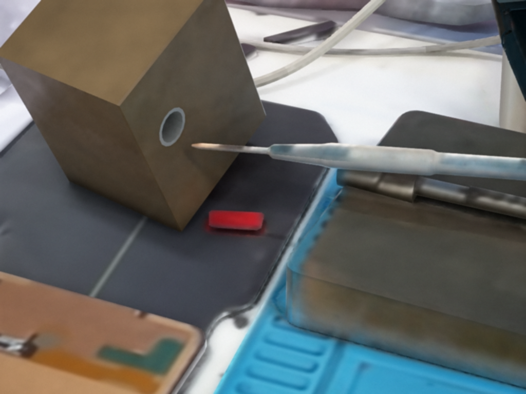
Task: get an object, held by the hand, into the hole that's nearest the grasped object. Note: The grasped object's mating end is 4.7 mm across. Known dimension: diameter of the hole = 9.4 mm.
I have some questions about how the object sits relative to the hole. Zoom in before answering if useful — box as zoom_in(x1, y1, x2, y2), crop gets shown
zoom_in(120, 40, 300, 220)
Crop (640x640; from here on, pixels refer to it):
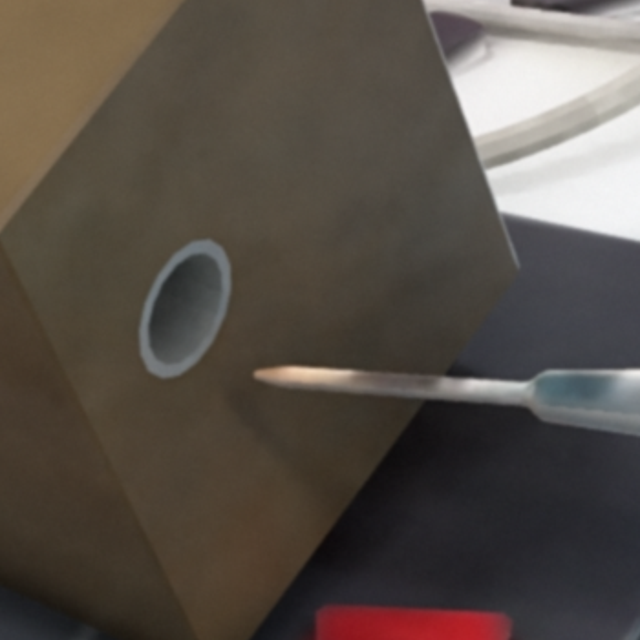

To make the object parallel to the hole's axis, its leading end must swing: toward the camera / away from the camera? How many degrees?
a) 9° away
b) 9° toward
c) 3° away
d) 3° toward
a

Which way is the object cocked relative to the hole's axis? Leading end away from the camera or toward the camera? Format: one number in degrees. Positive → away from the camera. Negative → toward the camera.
-9

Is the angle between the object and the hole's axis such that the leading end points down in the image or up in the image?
Down

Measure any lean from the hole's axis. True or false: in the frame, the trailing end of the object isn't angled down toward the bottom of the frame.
True

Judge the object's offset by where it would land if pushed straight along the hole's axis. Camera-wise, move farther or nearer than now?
Nearer
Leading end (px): (254, 374)
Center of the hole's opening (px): (185, 309)
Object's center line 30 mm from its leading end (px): (605, 399)
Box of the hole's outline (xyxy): [148, 252, 222, 365]
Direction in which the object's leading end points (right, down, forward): [-0.95, -0.08, 0.31]
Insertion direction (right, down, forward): [-0.81, -0.35, 0.46]
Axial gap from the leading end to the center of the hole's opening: 4.0 mm
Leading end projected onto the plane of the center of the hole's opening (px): (215, 358)
